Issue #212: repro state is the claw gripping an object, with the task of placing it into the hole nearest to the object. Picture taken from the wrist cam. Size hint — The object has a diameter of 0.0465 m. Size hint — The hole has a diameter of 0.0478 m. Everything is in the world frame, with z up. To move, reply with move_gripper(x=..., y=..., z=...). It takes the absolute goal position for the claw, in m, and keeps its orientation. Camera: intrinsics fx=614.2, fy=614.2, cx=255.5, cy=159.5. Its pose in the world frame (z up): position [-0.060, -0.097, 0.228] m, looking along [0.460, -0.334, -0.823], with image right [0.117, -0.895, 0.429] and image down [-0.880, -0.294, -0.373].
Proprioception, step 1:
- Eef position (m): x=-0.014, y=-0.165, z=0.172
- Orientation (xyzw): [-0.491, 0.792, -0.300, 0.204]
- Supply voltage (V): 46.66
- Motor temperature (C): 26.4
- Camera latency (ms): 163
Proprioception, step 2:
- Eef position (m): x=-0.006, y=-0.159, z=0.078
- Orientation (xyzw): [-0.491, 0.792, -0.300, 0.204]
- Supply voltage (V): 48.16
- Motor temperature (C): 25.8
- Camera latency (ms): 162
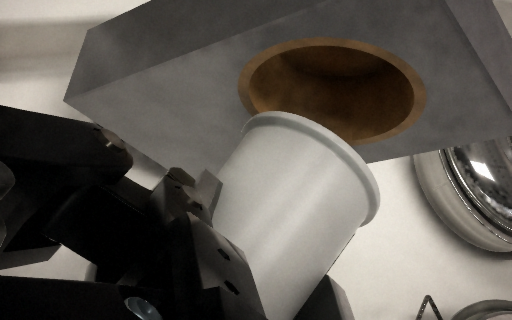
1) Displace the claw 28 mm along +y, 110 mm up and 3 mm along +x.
move_gripper(x=-0.003, y=-0.131, z=0.188)
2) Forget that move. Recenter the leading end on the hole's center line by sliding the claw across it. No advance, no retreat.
move_gripper(x=-0.006, y=-0.156, z=0.091)
